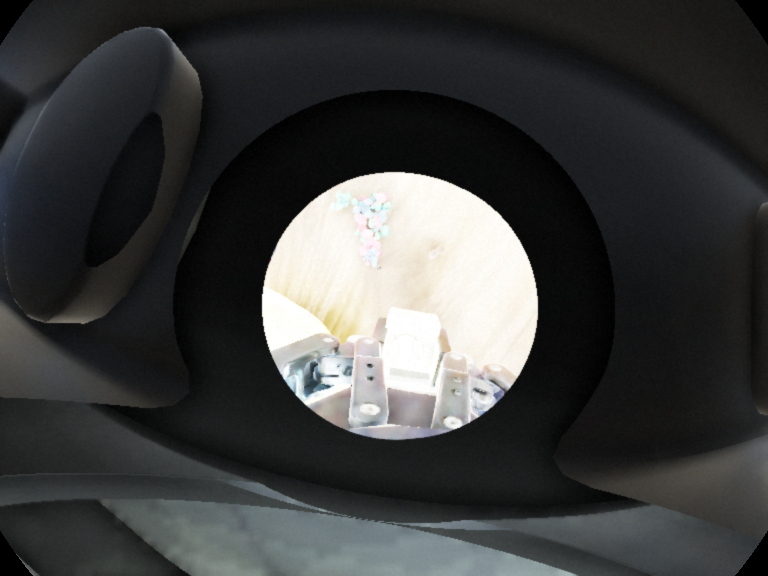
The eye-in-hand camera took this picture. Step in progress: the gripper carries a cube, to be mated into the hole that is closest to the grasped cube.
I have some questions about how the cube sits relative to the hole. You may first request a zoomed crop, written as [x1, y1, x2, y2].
[320, 280, 470, 430]
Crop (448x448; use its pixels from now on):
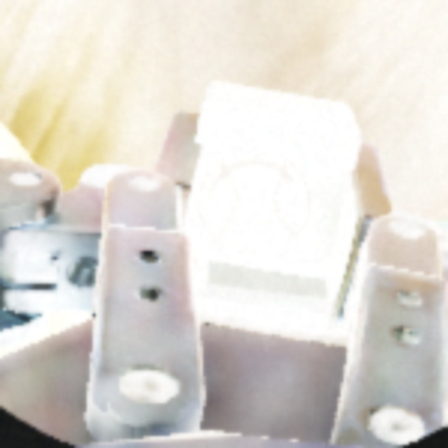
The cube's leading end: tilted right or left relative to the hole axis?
left
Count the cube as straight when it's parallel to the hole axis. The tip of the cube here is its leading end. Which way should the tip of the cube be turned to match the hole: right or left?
Right
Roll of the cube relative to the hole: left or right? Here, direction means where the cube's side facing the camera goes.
right
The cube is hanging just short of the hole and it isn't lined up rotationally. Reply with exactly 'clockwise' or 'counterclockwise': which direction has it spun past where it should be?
counterclockwise
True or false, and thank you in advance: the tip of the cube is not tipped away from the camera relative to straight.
True
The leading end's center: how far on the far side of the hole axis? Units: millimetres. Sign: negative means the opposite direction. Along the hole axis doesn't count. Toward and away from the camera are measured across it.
-6.7
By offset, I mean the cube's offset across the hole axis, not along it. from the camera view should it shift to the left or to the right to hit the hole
to the right
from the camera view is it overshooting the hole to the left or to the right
to the left
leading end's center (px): (254,243)
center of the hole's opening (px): (274,266)
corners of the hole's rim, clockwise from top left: (211,228), (351,245), (348,309), (186,288)
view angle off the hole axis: 65°
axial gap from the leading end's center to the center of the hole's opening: 7.8 mm
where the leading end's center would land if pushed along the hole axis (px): (251,277)
